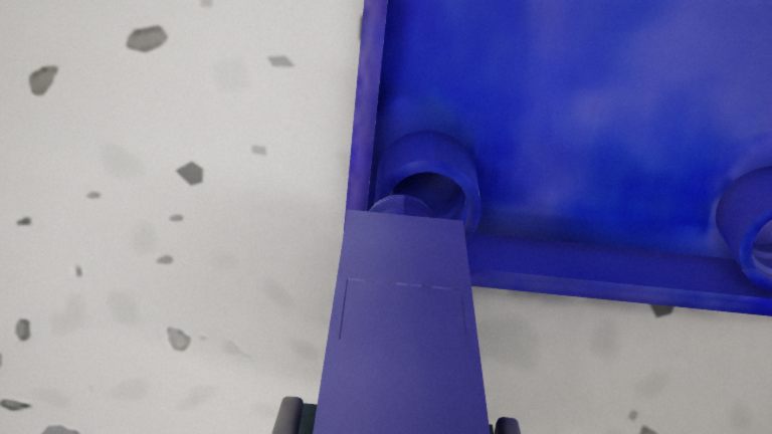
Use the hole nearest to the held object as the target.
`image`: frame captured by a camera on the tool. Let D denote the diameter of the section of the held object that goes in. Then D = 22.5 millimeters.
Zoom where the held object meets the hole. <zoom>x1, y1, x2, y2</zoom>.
<zoom>200, 40, 550, 390</zoom>
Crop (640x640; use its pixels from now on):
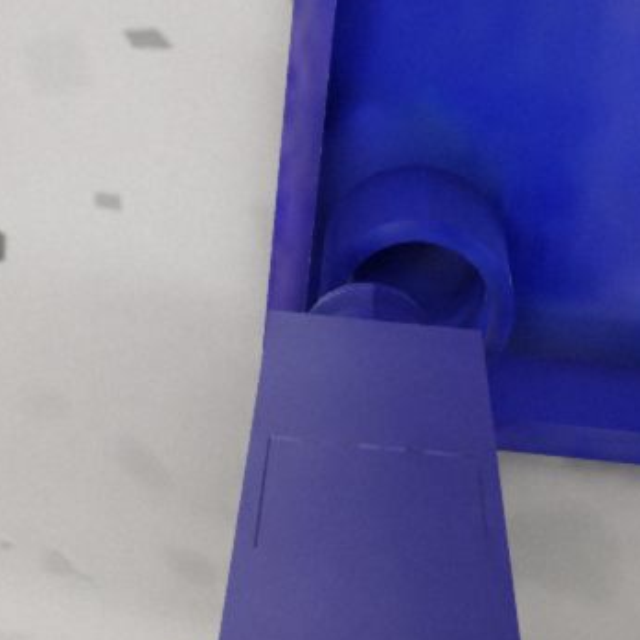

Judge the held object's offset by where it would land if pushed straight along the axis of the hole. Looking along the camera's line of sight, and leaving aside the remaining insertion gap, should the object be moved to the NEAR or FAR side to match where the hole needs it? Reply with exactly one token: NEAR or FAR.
FAR

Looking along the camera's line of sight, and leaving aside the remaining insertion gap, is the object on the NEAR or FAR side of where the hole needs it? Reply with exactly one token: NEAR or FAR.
NEAR

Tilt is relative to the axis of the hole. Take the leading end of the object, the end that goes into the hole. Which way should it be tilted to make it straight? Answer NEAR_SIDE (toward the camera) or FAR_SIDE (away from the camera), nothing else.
NEAR_SIDE

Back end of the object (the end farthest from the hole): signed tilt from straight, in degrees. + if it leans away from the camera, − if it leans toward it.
-2°

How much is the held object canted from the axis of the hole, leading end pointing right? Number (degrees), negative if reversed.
0
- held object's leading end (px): (366, 340)
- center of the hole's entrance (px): (416, 310)
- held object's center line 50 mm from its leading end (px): (363, 501)
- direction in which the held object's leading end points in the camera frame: [0.02, -0.41, 0.91]
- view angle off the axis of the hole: 26°
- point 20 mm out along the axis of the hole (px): (417, 366)
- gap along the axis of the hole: 16.4 mm
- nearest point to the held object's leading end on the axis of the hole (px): (417, 355)
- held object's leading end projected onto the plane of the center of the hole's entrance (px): (368, 296)
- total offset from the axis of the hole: 8.3 mm
